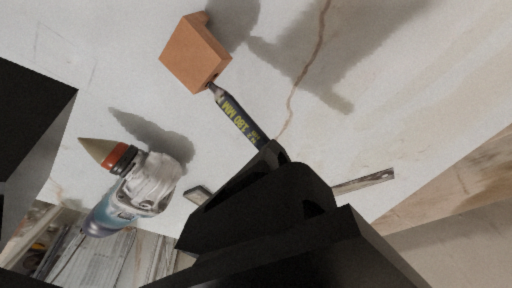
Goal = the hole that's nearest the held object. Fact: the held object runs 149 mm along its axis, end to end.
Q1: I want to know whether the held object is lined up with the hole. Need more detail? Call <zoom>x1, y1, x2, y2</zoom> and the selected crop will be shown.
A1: <zoom>180, 20, 280, 120</zoom>
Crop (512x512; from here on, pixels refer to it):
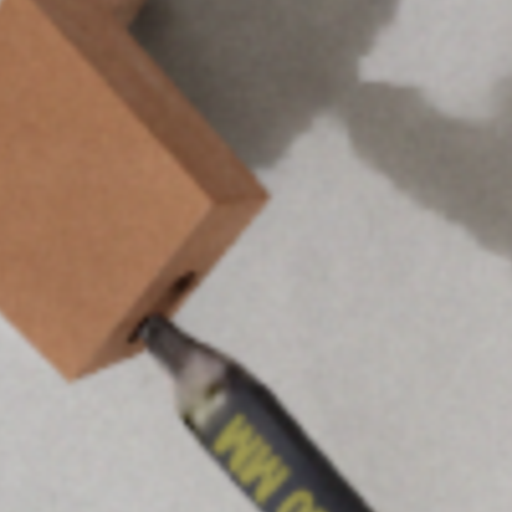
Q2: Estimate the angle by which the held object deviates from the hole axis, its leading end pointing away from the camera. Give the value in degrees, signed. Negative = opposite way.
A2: +4
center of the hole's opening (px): (161, 307)
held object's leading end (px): (149, 323)
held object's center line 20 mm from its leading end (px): (241, 427)
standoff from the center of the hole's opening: 0.9 mm
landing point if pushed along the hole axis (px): (144, 318)
